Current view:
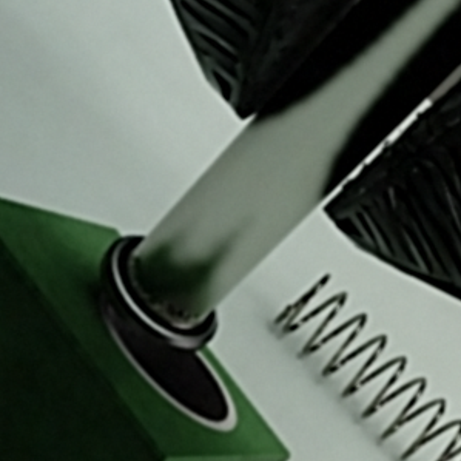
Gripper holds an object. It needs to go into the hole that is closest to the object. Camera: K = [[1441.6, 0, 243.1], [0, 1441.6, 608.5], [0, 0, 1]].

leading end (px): [155, 299]
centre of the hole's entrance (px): [169, 359]
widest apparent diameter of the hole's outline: 164 px
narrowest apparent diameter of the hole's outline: 50 px
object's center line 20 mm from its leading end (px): [264, 184]
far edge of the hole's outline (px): [185, 341]
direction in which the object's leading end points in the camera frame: [-0.60, 0.45, 0.66]
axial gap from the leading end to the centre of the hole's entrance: 3.5 mm
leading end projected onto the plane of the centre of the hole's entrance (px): [134, 321]
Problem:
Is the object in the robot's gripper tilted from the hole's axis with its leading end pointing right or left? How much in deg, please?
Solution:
0°
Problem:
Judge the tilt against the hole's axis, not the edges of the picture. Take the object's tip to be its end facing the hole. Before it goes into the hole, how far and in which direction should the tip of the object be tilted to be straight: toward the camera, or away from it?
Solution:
19° toward the camera
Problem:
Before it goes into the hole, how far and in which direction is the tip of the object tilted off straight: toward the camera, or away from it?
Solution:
19° away from the camera
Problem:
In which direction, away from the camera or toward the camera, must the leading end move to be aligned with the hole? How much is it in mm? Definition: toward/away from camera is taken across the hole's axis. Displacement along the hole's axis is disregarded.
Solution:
0.5 mm toward
